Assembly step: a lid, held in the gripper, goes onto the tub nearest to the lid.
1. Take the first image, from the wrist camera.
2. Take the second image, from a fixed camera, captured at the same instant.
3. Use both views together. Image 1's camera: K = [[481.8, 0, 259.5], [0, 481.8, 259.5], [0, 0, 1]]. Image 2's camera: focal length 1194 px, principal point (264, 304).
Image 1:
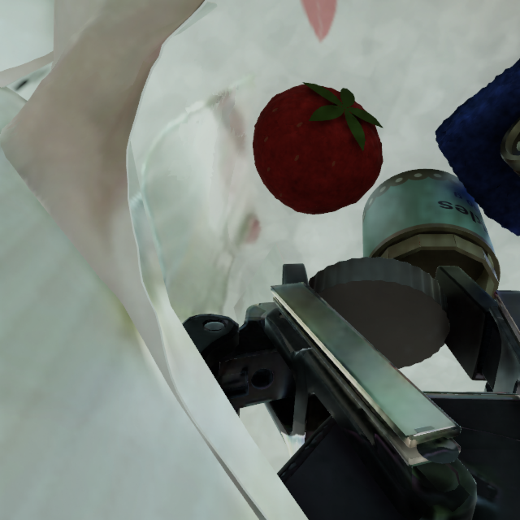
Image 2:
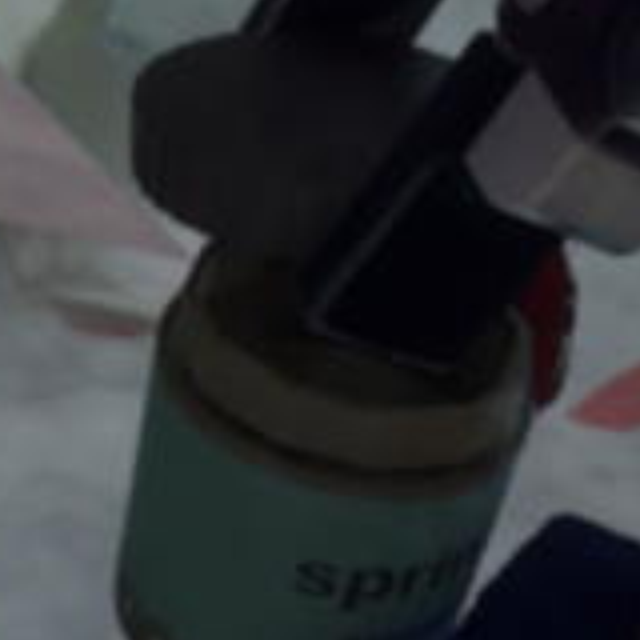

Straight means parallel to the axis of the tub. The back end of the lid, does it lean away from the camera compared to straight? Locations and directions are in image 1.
Yes
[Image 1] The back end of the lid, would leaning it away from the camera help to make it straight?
No
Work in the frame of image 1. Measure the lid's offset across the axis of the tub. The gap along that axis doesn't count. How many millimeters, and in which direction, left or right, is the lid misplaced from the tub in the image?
20.5 mm, left
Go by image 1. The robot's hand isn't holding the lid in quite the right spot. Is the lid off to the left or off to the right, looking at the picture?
It's off to the left.
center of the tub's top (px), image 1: (432, 295)
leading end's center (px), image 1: (371, 307)
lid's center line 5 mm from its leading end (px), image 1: (371, 318)
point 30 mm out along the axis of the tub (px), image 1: (443, 362)
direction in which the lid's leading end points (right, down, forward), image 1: [0.16, -0.71, 0.69]
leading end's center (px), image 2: (319, 167)
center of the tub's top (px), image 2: (360, 307)
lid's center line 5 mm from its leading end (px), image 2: (323, 132)
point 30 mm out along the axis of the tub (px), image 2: (424, 69)
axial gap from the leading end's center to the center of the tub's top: 7.9 mm
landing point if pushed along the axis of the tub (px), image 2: (307, 221)
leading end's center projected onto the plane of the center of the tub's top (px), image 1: (370, 291)
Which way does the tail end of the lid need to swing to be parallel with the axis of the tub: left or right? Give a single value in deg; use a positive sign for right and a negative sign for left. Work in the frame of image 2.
6.5
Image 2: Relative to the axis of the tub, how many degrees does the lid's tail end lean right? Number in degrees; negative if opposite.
-6.5
